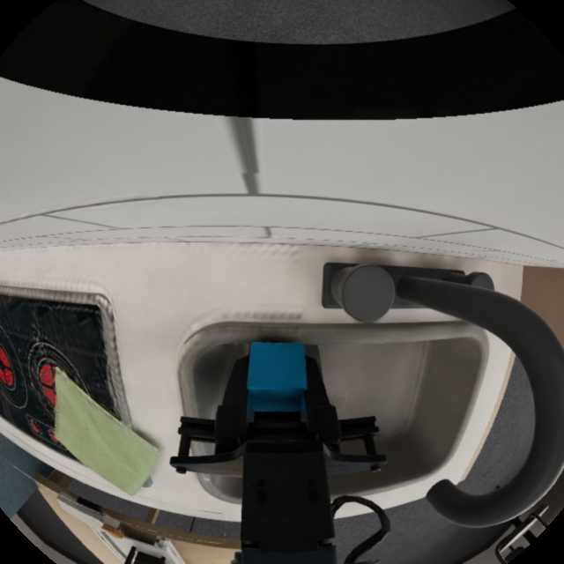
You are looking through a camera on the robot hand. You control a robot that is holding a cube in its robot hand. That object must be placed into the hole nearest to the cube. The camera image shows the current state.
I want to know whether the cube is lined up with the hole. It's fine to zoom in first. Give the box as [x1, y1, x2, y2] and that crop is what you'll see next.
[160, 300, 320, 460]
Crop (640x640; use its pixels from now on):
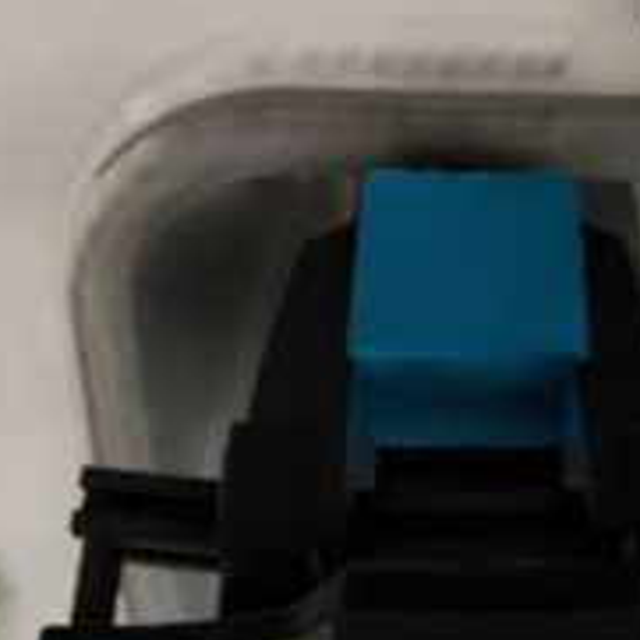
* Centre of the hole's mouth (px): (504, 384)
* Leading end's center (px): (464, 361)
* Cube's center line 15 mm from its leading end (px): (468, 313)
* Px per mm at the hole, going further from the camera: 5.1
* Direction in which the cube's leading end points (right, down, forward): [-0.06, 0.79, 0.61]
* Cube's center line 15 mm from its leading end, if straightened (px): (470, 305)
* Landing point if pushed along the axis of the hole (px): (461, 382)
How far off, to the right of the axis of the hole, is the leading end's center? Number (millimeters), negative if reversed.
-6.9
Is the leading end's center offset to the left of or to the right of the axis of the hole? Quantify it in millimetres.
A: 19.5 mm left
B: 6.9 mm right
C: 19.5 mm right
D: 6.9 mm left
D
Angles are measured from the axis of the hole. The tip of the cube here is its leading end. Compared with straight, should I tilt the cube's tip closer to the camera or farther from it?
Closer to the camera.
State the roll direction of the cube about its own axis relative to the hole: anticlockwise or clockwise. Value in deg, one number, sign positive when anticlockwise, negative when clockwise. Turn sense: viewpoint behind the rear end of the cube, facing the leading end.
1
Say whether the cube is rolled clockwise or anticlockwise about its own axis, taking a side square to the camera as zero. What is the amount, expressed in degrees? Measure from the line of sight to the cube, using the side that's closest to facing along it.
4 degrees anticlockwise
